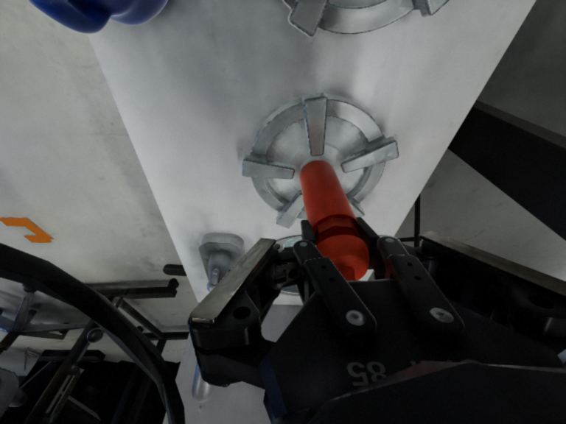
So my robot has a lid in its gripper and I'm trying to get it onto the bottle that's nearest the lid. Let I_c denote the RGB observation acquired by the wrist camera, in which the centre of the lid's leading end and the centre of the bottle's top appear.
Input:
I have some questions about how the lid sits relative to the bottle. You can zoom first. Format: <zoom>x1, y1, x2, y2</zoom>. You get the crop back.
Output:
<zoom>290, 200, 390, 300</zoom>
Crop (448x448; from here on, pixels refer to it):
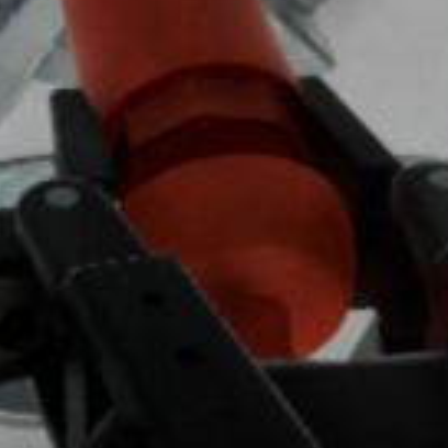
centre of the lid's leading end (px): (221, 244)
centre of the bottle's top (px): (210, 180)
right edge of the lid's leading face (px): (349, 218)
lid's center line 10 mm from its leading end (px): (236, 300)
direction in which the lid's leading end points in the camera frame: [0.00, -0.60, 0.80]
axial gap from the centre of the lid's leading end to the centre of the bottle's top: 11.6 mm
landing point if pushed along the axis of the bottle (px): (207, 181)

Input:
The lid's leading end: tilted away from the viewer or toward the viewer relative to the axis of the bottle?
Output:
away
